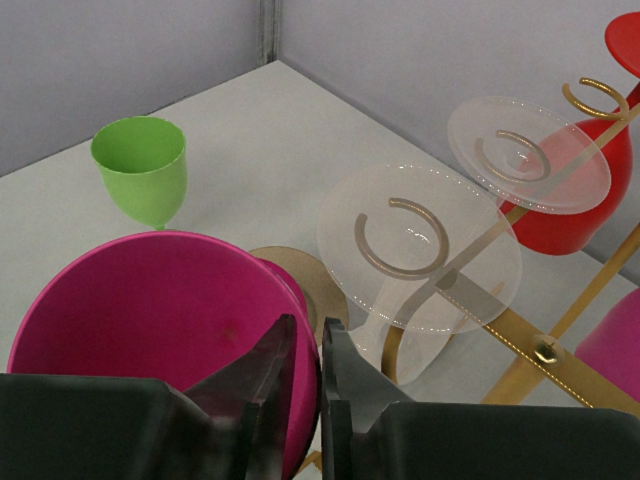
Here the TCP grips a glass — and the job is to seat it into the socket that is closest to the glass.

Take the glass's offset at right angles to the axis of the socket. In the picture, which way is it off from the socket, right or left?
left

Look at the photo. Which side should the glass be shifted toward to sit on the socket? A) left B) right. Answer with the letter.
B

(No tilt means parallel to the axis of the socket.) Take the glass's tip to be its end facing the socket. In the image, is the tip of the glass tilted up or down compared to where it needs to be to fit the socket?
up

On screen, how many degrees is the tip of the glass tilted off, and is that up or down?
2°, up

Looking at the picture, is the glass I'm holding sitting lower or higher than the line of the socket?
higher

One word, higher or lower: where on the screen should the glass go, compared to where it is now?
lower
